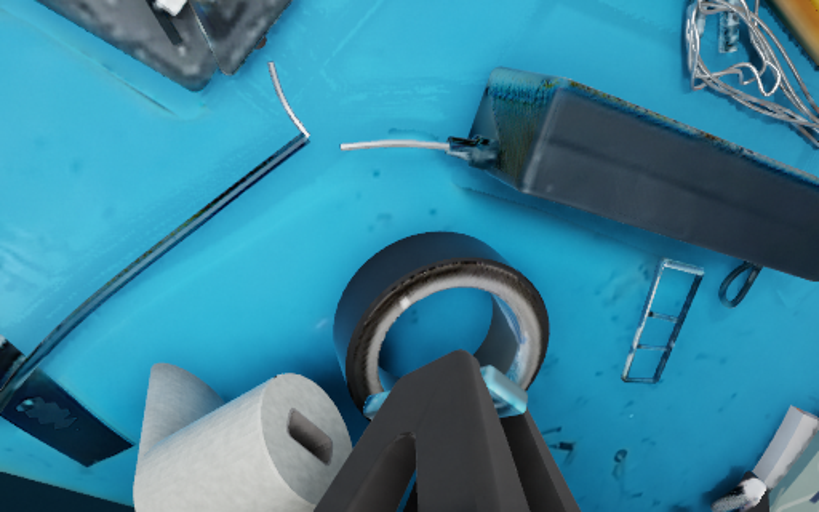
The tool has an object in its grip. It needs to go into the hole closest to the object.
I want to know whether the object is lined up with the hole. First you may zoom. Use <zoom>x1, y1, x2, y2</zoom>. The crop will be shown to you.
<zoom>200, 132, 580, 512</zoom>
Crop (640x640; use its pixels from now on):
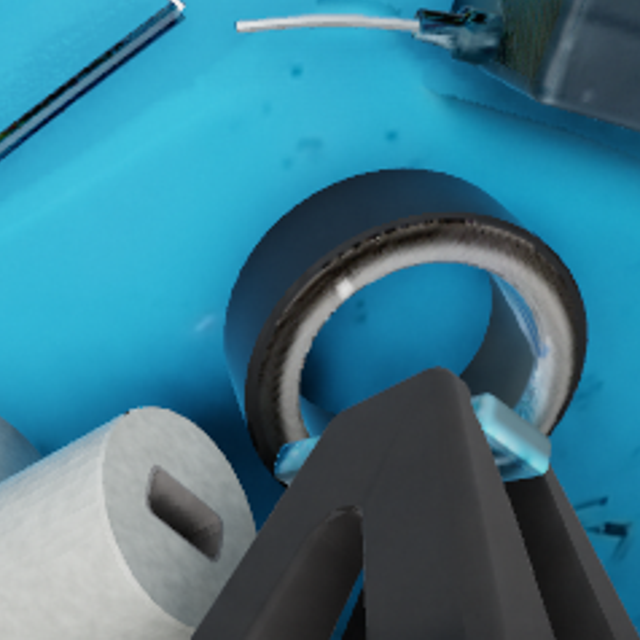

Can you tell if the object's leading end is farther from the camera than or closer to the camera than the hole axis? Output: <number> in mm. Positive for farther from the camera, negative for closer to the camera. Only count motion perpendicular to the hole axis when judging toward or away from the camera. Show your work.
Leading end at (306, 480), hole at (185, 513)
Gap along the axis ≈ 15.5 mm
Pushed straight in, it lands at (193, 535)
Its miss has a component of 1.9 px closer to the camera
Scale that way ≈ 5.43 px/mm
Offset = 1.9 / 5.43 = 0.3 mm
Answer: -0.3

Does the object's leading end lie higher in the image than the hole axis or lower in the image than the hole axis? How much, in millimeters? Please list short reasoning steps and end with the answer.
Leading end at (306, 480), hole at (185, 513)
Gap along the axis ≈ 15.5 mm
Pushed straight in, it lands at (193, 535)
Its miss has a component of 23.1 px down in the image
Scale that way ≈ 9.32 px/mm
Offset = 23.1 / 9.32 = 2.5 mm
Answer: lower, 2.5 mm

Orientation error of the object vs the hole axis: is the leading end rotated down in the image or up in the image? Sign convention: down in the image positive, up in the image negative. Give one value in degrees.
-9

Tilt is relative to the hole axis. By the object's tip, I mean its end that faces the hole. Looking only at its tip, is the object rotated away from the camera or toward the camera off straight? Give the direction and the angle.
Away from the camera, 22°

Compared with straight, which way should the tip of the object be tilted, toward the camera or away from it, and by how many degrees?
Toward the camera, 22°
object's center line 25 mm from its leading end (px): (485, 441)
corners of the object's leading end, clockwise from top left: (279, 441), (342, 483), (332, 517), (267, 476)
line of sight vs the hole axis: 55°
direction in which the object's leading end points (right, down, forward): [-0.66, 0.30, 0.68]
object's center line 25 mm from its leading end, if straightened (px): (511, 378)
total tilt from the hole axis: 23°
